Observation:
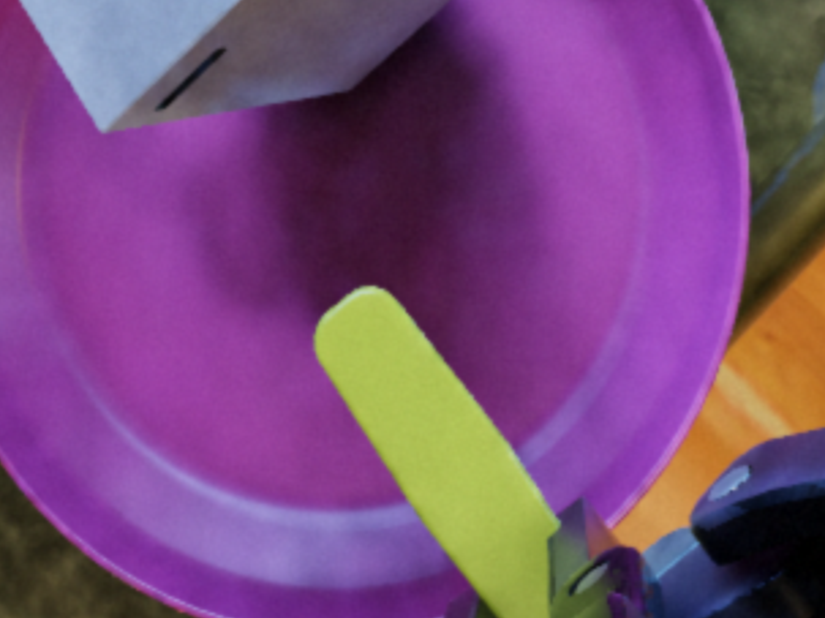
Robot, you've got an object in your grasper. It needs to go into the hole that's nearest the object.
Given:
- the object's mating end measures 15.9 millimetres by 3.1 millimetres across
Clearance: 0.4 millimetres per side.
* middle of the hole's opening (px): (190, 79)
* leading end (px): (338, 302)
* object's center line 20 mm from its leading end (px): (423, 423)
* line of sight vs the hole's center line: 73°
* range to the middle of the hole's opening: 17.8 cm
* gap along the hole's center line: 42 mm
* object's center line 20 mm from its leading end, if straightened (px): (421, 426)
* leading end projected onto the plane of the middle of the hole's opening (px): (187, 76)
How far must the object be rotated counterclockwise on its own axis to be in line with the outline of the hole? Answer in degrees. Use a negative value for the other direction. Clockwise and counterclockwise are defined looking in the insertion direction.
21
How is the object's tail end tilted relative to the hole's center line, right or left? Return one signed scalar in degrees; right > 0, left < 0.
1
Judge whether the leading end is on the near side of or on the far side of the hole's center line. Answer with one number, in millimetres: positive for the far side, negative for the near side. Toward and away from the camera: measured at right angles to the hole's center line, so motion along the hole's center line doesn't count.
-2
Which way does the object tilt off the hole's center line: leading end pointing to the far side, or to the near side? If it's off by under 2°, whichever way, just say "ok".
near side
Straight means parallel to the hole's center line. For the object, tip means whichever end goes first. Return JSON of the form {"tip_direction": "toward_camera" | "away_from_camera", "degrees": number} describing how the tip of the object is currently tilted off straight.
{"tip_direction": "toward_camera", "degrees": 4}
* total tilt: 4°
